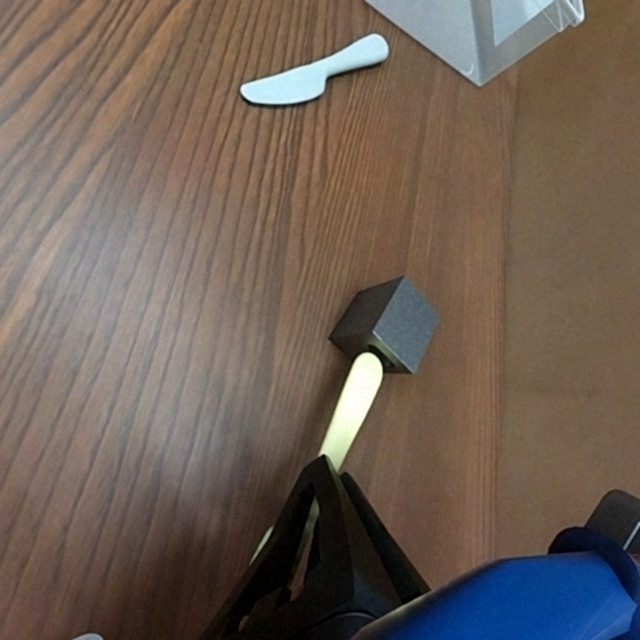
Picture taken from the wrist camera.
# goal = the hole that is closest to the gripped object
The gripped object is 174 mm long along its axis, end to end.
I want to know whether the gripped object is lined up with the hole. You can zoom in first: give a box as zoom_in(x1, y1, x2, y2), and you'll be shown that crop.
zoom_in(260, 290, 440, 470)
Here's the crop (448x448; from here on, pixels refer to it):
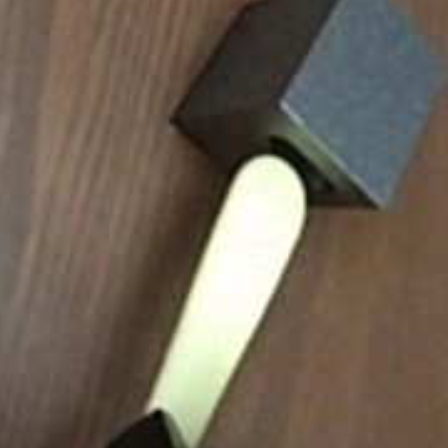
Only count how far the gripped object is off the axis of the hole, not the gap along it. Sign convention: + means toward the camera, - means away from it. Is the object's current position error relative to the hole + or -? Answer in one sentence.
The error is -.
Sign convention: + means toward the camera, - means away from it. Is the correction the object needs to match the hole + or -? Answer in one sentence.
The correction is +.
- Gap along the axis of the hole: 0 mm
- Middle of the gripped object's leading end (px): (283, 166)
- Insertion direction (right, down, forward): [0.51, -0.74, 0.43]
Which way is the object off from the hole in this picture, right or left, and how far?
Left, 4 mm
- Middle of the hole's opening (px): (301, 165)
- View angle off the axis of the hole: 64 degrees
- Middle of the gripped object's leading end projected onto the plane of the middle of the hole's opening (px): (284, 165)
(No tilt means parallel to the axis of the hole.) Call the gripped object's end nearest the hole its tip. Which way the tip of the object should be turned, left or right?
It should be turned to the right.
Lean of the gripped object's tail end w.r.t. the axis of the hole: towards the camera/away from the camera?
Towards
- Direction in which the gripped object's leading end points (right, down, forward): [0.43, -0.70, 0.57]
